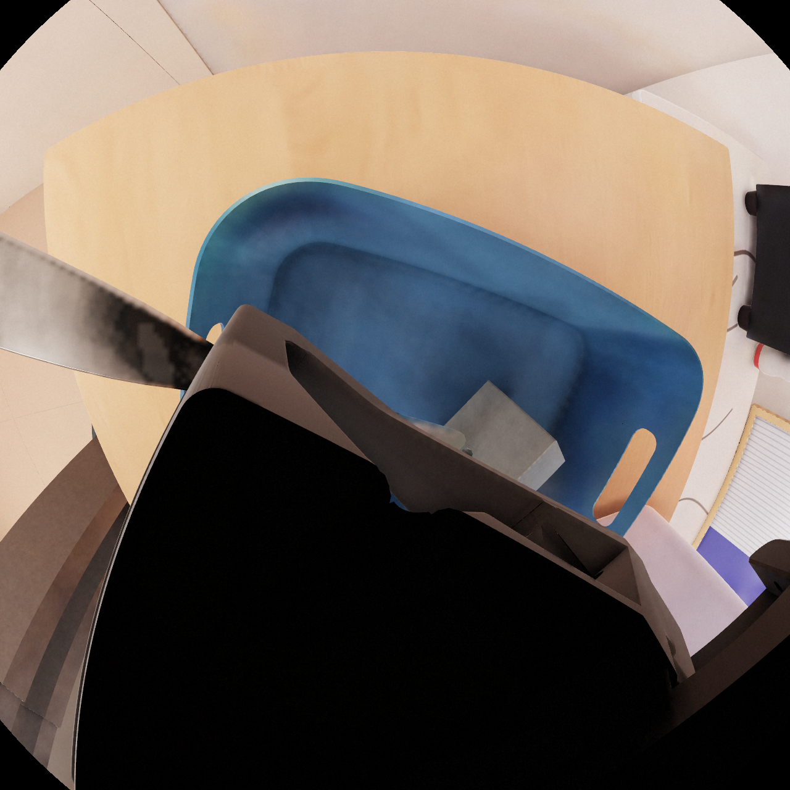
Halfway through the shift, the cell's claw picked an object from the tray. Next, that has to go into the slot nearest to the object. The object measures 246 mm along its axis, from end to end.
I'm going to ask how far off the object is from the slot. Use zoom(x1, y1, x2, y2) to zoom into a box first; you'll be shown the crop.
zoom(420, 400, 520, 500)
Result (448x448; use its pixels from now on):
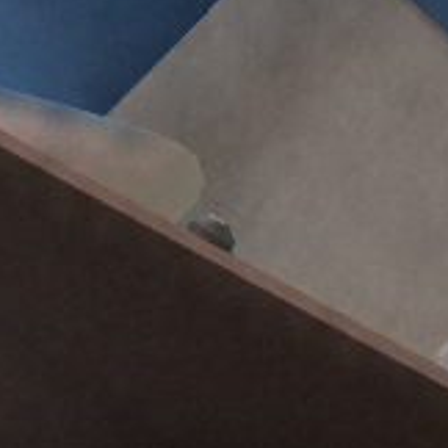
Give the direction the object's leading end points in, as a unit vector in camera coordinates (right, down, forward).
[0.53, 0.24, 0.82]
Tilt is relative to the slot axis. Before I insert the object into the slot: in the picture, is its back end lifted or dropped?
Dropped
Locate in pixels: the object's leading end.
(169, 213)
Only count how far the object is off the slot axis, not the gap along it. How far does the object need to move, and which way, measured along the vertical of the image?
3.5 mm toward the bottom
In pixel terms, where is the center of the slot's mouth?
(171, 278)
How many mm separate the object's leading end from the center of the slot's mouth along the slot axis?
10.6 mm
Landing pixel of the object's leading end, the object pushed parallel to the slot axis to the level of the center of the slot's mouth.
(207, 239)
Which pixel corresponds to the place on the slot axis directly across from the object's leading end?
(131, 254)
